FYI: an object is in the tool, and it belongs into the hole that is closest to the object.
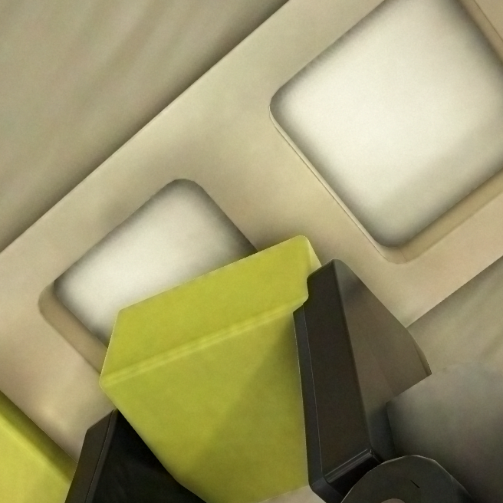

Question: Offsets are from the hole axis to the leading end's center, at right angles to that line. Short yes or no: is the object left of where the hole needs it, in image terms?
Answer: No
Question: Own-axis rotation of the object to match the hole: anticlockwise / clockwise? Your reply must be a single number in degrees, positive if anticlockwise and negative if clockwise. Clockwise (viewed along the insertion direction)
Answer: 14
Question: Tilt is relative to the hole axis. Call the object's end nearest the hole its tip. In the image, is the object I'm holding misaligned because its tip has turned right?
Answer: No
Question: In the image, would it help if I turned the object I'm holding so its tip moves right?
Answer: Yes
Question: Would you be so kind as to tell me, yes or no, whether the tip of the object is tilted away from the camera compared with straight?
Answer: No
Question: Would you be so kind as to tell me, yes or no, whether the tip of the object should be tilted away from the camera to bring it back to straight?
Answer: Yes
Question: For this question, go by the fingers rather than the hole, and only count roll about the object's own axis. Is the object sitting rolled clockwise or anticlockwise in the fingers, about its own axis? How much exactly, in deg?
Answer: clockwise, 15°
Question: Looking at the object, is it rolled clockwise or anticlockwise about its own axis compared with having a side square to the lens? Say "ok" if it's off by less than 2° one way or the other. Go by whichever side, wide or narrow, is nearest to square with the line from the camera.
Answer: anticlockwise
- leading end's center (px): (253,345)
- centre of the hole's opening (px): (177,315)
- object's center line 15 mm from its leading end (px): (253,414)
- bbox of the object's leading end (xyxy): [115, 229, 381, 441]
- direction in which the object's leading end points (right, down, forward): [-0.04, -0.51, 0.86]
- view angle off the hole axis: 23°
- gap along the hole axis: 12.0 mm
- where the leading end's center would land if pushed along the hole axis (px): (255,315)
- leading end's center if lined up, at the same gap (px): (168,345)
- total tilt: 14°
